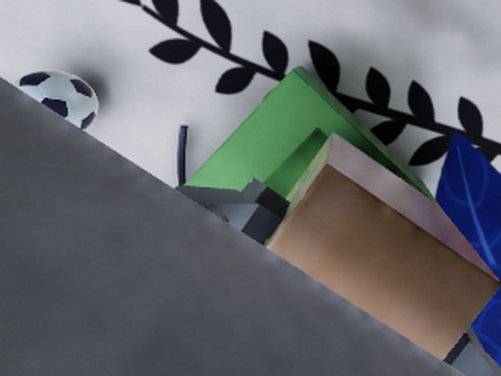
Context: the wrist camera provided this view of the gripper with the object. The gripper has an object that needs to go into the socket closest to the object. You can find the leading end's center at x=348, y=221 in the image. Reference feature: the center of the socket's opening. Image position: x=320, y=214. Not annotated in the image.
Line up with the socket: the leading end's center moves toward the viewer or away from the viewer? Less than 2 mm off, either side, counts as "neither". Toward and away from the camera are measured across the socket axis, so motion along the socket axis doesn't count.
away
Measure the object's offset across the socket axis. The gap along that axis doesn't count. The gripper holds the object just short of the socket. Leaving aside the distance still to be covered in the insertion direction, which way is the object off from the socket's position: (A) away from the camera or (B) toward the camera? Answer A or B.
B
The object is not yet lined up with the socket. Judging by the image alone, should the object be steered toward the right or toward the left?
Toward the left
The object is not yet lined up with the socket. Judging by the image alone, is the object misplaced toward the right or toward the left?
Toward the right
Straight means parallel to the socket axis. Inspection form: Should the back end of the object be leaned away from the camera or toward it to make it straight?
The back end should be leaned 5° away from the camera.
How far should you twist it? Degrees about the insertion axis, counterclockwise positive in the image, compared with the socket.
-9
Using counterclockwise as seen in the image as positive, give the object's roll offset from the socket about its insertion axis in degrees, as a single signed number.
9
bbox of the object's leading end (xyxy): [257, 131, 439, 306]
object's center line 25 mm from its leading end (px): x=350, y=249
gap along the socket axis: 14 mm
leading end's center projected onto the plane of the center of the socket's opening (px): x=347, y=206
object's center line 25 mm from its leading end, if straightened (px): x=351, y=255
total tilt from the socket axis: 6°
